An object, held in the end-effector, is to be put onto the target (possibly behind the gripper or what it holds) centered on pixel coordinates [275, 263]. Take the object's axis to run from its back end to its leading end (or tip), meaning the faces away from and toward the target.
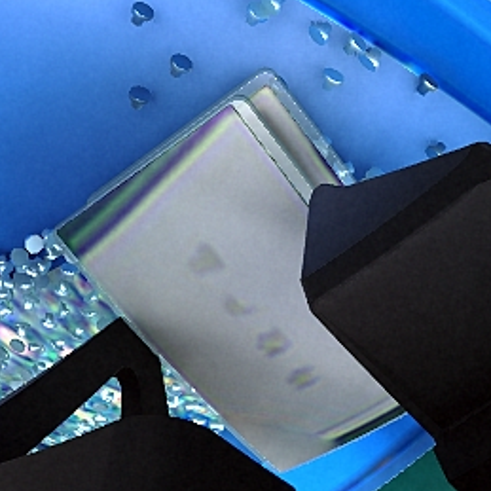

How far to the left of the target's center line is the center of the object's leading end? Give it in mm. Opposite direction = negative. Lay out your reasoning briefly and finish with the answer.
Leading end at [266, 322], target at [275, 263]
Gap along the axis ≈ 22.3 mm
Pushed straight on, it lands at [262, 273]
Its miss has a component of 14.0 px to the left
Scale that way ≈ 3.52 px/mm
Offset = 14.0 / 3.52 = 4.0 mm
=> 4.0
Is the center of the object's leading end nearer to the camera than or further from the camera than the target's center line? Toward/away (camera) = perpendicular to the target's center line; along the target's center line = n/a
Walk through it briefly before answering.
Leading end at [266, 322], target at [275, 263]
Gap along the axis ≈ 22.3 mm
Pushed straight on, it lands at [262, 273]
Its miss has a component of 8.6 px further from the camera
Scale that way ≈ 2.86 px/mm
Offset = 8.6 / 2.86 = 3.0 mm
=> further
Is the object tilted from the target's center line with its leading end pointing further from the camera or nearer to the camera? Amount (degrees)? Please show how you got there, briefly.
If it were straight, the object would be seen about 40° from end-on
It's seen about 33° from end-on
Its back end leans 40 - 33 = 7° nearer to the camera, so its leading end points further from the camera
=> further, 7 degrees
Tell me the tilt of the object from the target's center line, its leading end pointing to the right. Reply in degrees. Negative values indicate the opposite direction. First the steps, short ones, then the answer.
Leading end at [266, 322]
10 mm back along its center line: [265, 344]
If it were straight, that would be at [268, 348]
The difference has a component of 2.5 px to the left
At about 4.34 px/mm, that's 2.5 / 4.34 = 0.6 mm
Its back end leans asin(0.6 / 10) = 3° that way, so its leading end points to the right
=> 3
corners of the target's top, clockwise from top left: [79, 204], [269, 62], [441, 300], [274, 397]
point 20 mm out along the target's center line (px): [280, 305]
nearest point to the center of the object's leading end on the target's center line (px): [281, 311]
